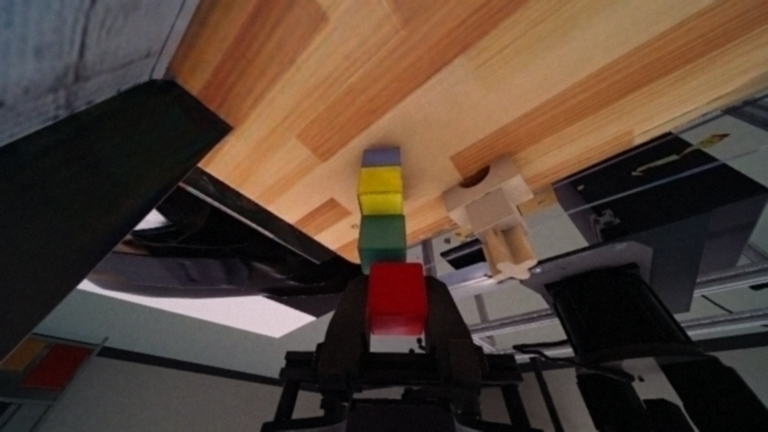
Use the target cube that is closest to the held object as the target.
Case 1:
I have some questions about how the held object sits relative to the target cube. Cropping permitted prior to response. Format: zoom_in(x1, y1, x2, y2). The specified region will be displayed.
zoom_in(330, 220, 460, 350)
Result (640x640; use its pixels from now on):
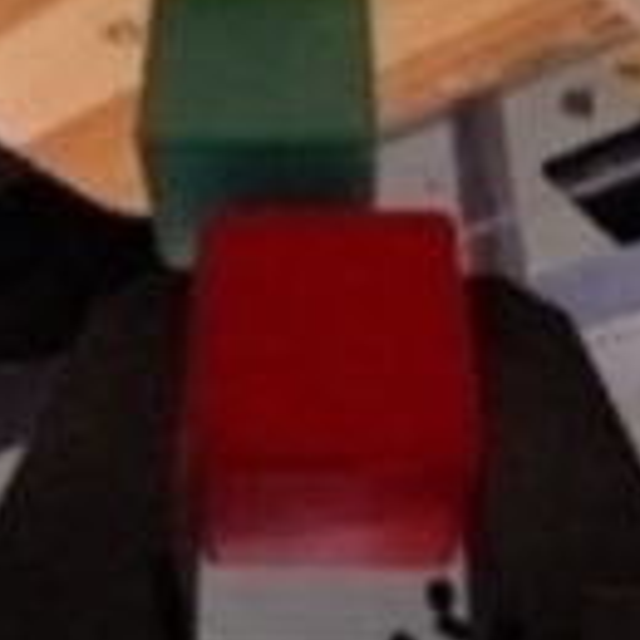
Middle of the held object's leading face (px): (326, 275)
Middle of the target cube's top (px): (261, 212)
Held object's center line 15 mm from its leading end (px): (328, 393)
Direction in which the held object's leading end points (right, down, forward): [0.02, -0.71, 0.70]
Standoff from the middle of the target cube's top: 8.8 mm
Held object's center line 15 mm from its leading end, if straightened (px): (329, 394)
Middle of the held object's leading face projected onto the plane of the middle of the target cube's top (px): (325, 213)
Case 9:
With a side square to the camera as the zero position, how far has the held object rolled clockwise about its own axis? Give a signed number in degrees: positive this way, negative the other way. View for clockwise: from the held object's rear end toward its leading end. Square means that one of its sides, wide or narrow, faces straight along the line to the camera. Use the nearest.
0
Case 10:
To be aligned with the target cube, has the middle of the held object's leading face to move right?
No
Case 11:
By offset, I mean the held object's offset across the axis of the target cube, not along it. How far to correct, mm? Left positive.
8.1 mm
